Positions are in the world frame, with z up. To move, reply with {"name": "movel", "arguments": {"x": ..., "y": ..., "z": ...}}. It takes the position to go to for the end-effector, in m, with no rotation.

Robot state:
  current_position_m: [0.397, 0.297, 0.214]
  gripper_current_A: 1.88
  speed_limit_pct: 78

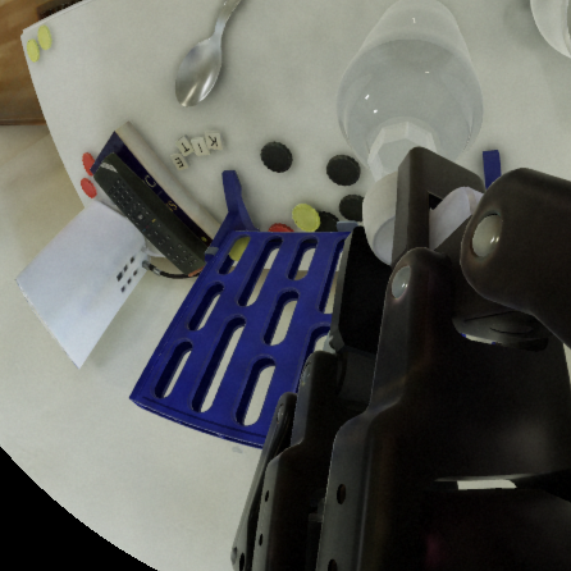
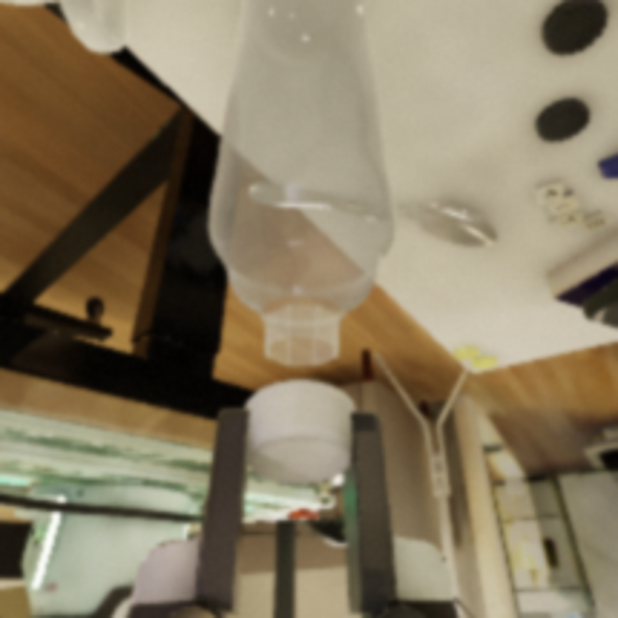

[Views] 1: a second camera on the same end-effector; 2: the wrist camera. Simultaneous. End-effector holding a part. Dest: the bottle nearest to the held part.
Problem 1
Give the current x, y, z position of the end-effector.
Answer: [0.397, 0.297, 0.214]
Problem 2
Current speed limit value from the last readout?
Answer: 78%
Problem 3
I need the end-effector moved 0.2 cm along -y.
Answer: {"name": "movel", "arguments": {"x": 0.397, "y": 0.295, "z": 0.214}}
